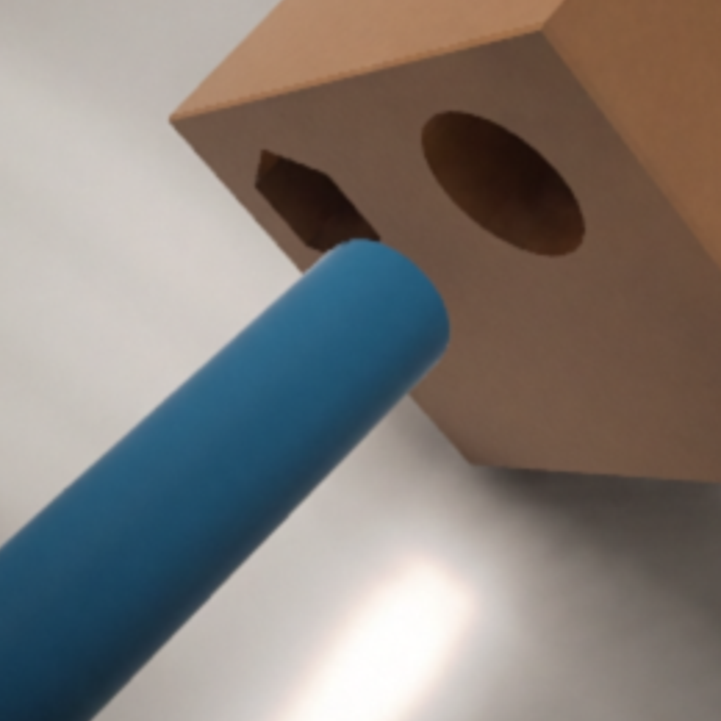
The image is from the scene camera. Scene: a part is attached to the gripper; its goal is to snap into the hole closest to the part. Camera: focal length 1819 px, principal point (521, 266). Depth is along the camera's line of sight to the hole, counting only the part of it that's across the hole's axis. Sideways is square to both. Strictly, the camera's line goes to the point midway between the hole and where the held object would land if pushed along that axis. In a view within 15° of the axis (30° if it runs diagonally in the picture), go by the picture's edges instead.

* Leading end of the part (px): (388, 302)
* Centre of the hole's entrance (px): (501, 185)
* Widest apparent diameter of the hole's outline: 197 px
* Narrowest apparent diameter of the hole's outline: 94 px
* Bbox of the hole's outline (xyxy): [421, 111, 584, 256]
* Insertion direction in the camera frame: [0.55, -0.70, 0.45]
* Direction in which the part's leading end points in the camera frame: [0.52, -0.54, 0.66]
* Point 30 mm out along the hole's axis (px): (287, 445)
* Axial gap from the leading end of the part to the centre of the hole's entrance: 0.0168 m
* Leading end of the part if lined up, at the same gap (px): (386, 325)
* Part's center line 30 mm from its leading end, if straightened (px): (143, 596)

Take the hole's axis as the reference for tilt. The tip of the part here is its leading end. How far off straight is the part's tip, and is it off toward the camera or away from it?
14.4°, away from the camera

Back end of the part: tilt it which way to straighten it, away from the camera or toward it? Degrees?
Away from the camera, 14.4°

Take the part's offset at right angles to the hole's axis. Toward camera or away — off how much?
4.0 mm toward the camera.

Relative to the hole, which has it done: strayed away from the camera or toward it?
toward
